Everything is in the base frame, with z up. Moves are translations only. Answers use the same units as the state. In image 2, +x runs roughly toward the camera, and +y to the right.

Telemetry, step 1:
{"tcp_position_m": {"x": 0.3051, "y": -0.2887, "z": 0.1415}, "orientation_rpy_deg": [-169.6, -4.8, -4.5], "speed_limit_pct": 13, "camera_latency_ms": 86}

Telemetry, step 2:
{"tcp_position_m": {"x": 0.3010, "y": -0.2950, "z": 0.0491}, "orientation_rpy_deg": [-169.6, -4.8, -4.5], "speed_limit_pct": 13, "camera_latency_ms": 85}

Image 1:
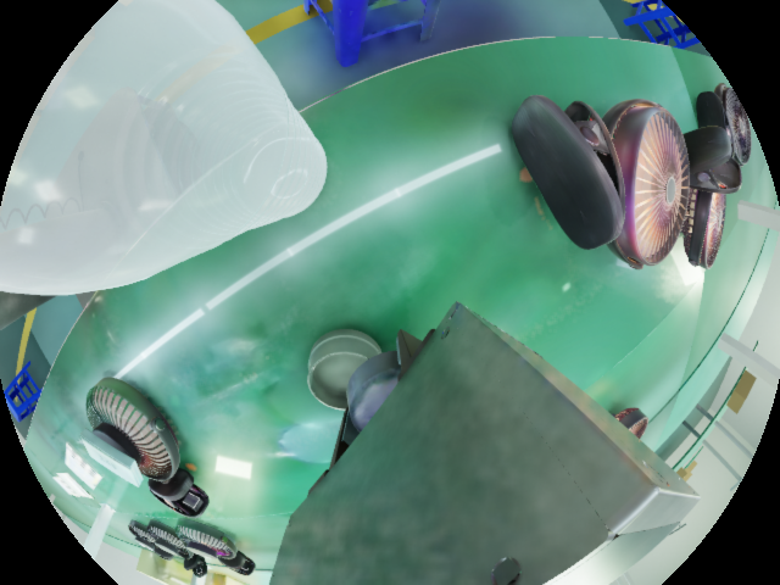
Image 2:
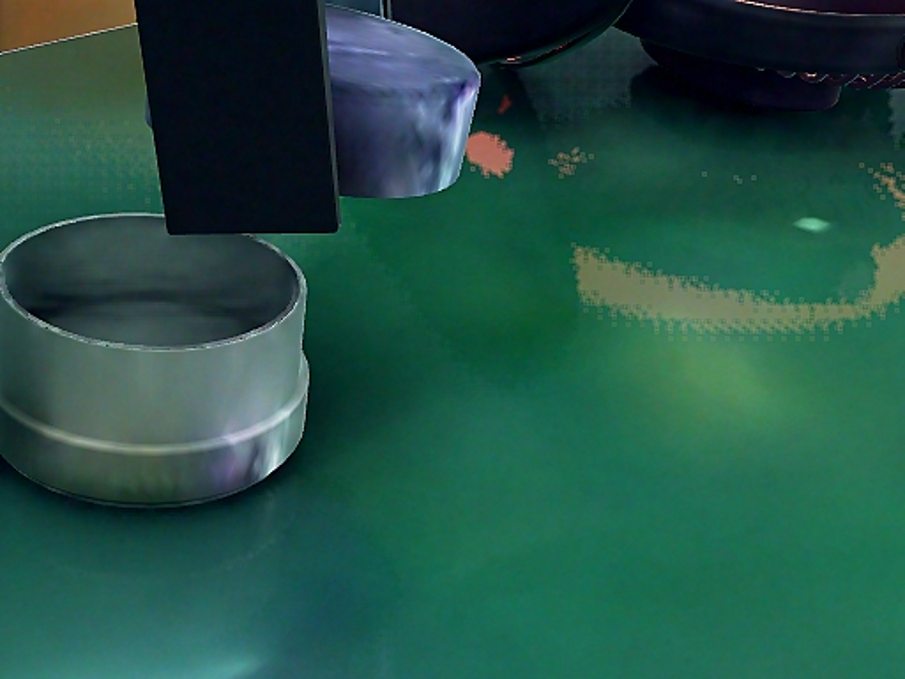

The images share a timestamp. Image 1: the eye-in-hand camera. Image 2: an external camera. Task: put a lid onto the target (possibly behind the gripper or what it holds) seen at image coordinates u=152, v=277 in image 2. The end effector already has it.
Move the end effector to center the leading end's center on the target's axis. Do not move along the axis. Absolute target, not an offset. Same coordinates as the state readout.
{"x": 0.3249, "y": -0.3191, "z": 0.0491}

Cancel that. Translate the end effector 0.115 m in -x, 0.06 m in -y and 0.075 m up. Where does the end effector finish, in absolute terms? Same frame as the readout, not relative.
{"x": 0.1860, "y": -0.3550, "z": 0.1241}
